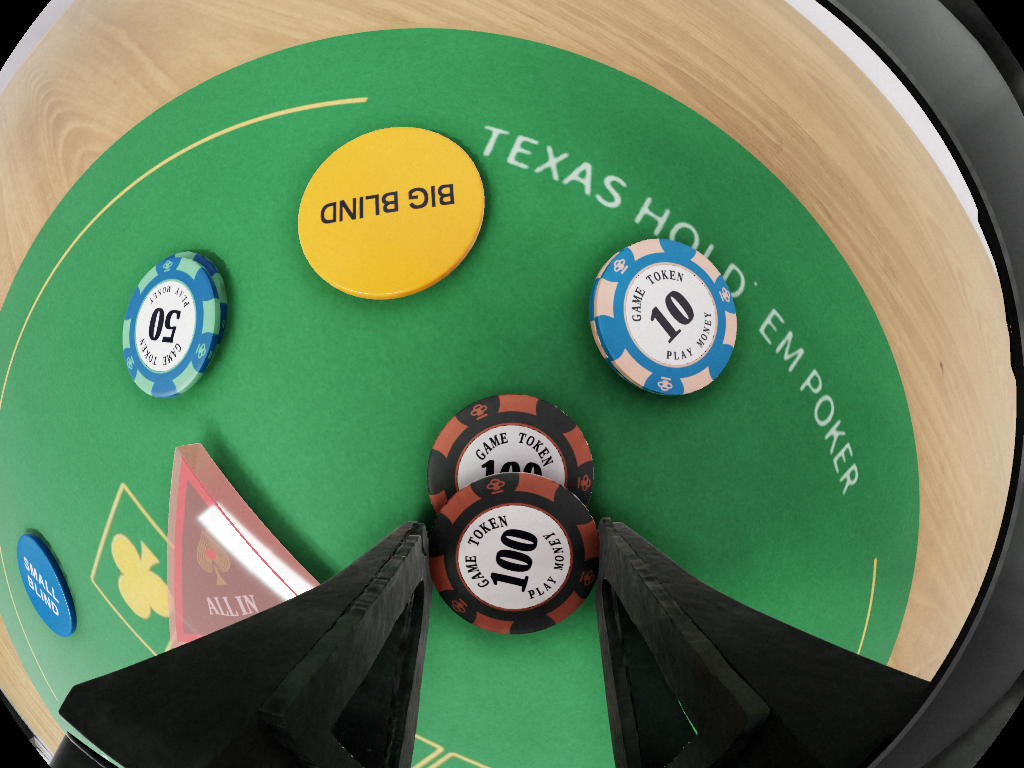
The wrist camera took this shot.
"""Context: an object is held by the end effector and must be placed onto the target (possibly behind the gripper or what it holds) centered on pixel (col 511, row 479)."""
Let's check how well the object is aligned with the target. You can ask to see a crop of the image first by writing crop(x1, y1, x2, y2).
crop(290, 258, 800, 768)
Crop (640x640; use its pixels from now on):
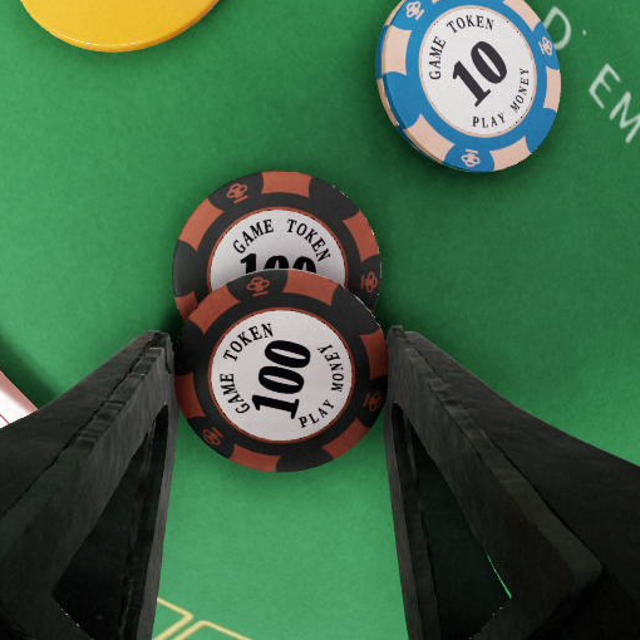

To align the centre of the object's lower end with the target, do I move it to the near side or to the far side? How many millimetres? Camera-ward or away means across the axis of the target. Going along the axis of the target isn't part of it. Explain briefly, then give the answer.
Leading end at (281, 372), target at (278, 277)
Gap along the axis ≈ 3.8 mm
Pushed straight on, it lands at (279, 365)
Its miss has a component of 85.5 px to the far side
Scale that way ≈ 5.0 px/mm
Offset = 85.5 / 5.0 = 17.1 mm
Answer: Near side, 17.1 mm

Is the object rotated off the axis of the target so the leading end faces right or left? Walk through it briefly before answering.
Leading end at (281, 372)
10 mm back along its center line: (281, 390)
If it were straight, that would be at (286, 395)
The difference has a component of 3.2 px left
At about 6.01 px/mm, that's 3.2 / 6.01 = 0.5 mm
Its back end leans asin(0.5 / 10) = 3° that way, so its leading end points right
Answer: Right

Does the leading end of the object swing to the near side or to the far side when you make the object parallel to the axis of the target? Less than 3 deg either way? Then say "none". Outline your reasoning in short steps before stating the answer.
If it were straight, the object would be seen about 23° from end-on
It's seen about 17° from end-on
Its back end leans 23 - 17 = 6° to the near side, so its leading end points to the far side
Answer: Near side
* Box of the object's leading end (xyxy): [175, 268, 387, 466]
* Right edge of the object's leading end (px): (385, 345)
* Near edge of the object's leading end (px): (254, 271)
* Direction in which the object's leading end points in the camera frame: [0.00, 0.11, 0.99]
